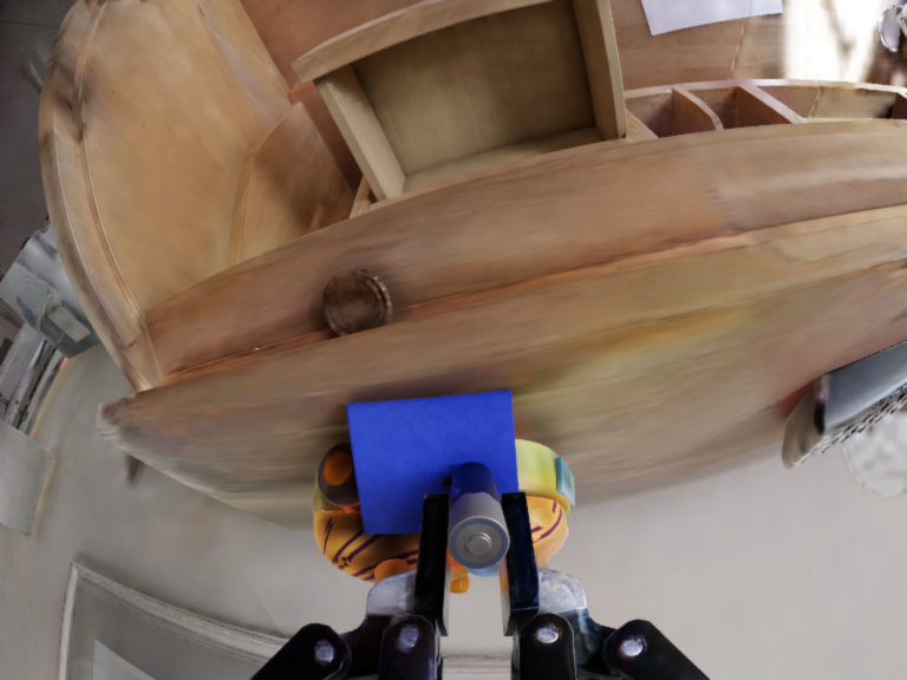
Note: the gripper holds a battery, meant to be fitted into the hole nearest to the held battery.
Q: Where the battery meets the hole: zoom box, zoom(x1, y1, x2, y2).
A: zoom(380, 410, 530, 560)
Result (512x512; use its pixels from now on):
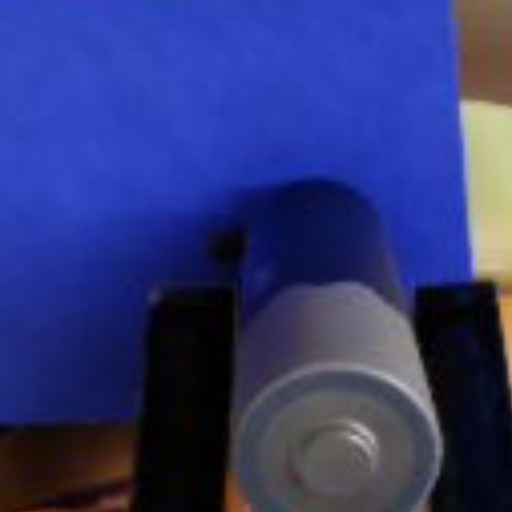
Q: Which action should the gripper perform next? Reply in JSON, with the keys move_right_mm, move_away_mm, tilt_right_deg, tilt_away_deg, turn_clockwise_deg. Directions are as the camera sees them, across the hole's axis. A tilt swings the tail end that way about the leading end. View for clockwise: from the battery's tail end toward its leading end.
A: {"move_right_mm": 0.3, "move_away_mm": 4.7, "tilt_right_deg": 0, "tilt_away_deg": 1, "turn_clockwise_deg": 0}
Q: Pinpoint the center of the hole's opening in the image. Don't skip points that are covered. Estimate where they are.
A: (320, 279)
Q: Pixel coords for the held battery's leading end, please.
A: (315, 243)
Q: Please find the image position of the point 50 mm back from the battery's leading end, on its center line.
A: (335, 464)
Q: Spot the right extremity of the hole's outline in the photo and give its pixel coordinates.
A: (399, 273)
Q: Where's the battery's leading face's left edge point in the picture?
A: (245, 248)
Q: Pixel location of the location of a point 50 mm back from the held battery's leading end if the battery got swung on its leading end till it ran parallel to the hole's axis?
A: (331, 475)
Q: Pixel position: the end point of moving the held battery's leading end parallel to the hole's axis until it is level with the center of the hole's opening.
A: (315, 237)
